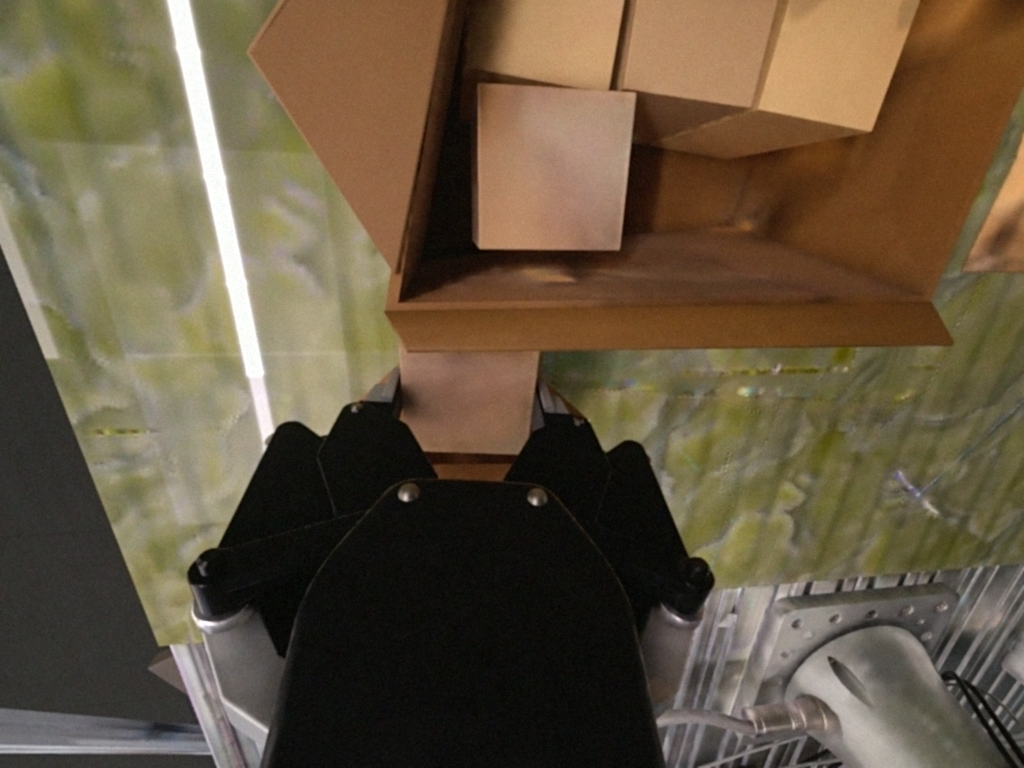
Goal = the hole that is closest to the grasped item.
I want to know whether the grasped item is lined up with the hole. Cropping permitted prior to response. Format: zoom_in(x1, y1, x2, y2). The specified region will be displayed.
zoom_in(370, 300, 590, 520)
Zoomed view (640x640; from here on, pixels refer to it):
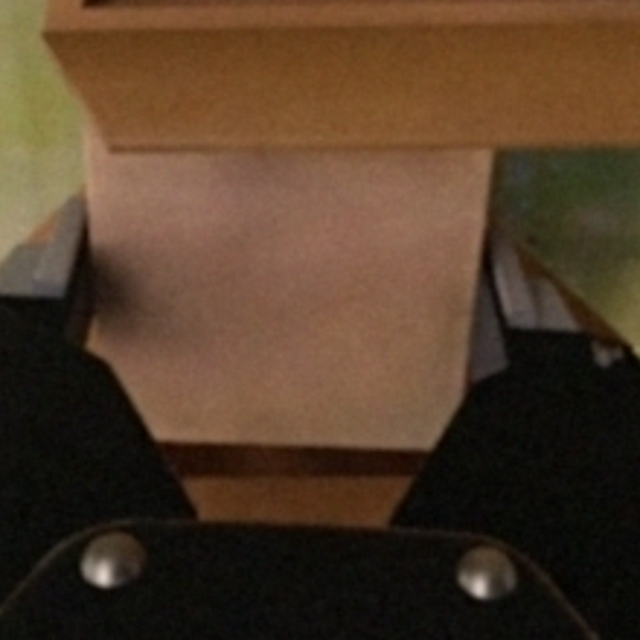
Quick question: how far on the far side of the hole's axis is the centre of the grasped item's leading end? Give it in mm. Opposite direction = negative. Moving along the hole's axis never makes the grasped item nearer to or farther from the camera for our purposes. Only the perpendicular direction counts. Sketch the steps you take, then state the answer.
Leading end at (283, 337), hole at (284, 353)
Gap along the axis ≈ 9.1 mm
Pushed straight in, it lands at (281, 371)
Its miss has a component of 19.0 px towards the camera
Scale that way ≈ 3.86 px/mm
Offset = 19.0 / 3.86 = 4.9 mm
Final answer: -4.9
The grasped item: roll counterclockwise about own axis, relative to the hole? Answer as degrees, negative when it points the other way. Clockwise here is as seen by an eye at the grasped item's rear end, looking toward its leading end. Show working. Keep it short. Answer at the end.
Across its leading end, its midline runs from (122, 332) to (439, 341)
Matched to the hole, that would run from (121, 337) to (438, 336)
So it's rolled about 3° clockwise
Final answer: -3
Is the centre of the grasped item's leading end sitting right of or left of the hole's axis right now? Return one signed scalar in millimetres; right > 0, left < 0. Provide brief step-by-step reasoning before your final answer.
Leading end at (283, 337), hole at (284, 353)
Gap along the axis ≈ 9.1 mm
Pushed straight in, it lands at (281, 371)
Its miss has a component of 2.2 px left
Scale that way ≈ 5.35 px/mm
Offset = 2.2 / 5.35 = 0.4 mm
Final answer: -0.4
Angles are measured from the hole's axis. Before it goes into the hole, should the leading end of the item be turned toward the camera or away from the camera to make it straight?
away
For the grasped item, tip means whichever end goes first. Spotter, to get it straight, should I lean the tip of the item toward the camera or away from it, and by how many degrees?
Away from the camera, 8°
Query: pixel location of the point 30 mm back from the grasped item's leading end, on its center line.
(290, 195)
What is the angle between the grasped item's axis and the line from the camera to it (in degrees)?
53°
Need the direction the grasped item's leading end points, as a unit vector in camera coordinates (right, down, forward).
[-0.10, 0.84, 0.54]
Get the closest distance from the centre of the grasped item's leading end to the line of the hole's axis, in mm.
4.9 mm
